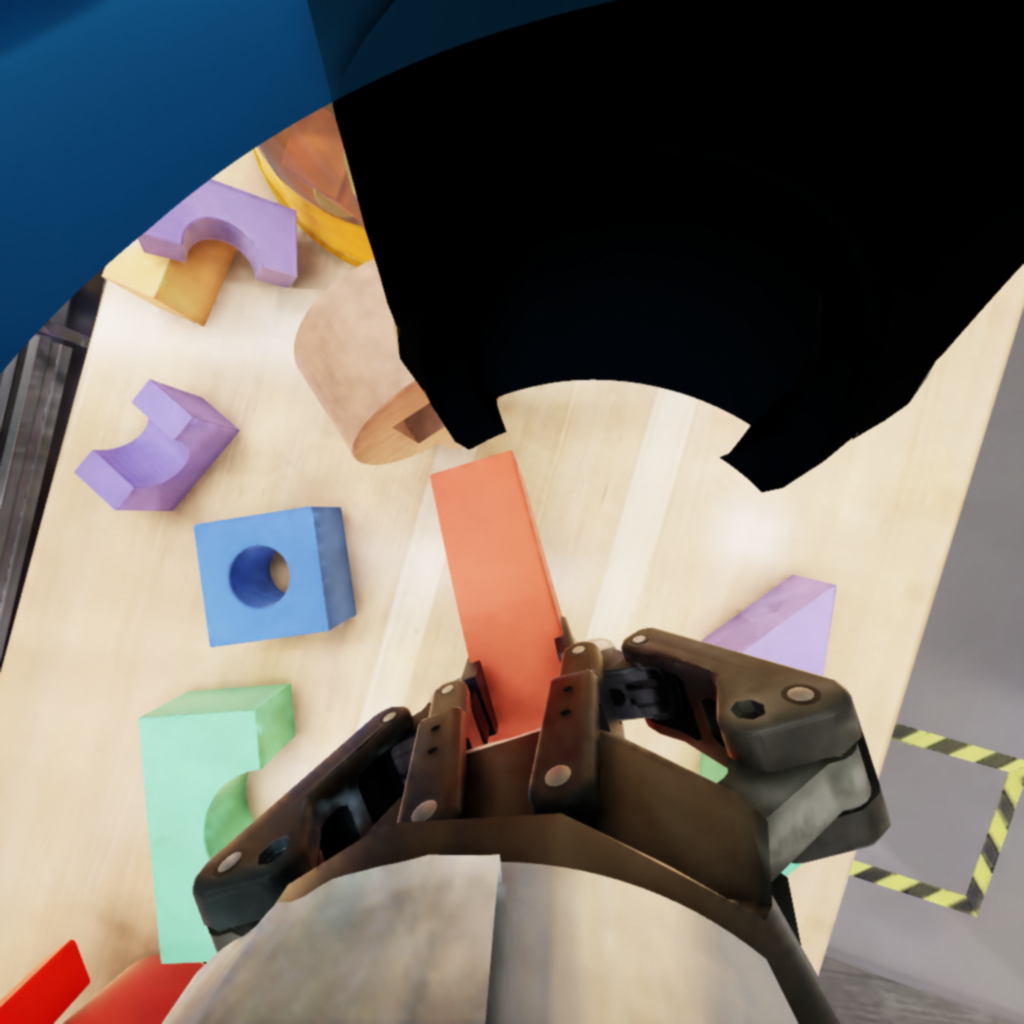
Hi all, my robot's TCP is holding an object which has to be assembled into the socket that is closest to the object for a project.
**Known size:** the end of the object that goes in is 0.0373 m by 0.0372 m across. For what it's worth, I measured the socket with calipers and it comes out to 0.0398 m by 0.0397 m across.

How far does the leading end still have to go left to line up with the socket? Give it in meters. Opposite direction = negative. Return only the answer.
-0.001
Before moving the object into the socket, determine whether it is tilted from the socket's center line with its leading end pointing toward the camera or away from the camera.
Away
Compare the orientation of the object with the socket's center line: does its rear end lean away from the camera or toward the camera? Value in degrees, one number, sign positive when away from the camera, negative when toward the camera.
-14
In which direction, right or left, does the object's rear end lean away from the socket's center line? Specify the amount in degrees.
Left, 17°
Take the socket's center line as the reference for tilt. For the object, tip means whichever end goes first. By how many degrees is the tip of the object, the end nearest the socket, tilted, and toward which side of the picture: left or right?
17° to the right
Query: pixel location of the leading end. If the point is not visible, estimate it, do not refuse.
(480, 475)
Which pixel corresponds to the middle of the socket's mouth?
(442, 413)
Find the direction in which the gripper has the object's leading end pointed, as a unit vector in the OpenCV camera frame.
[-0.25, -0.93, 0.26]
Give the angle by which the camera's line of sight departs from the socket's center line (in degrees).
72°
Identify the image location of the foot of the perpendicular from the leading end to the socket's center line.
(481, 475)
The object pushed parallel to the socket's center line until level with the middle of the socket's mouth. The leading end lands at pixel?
(440, 413)
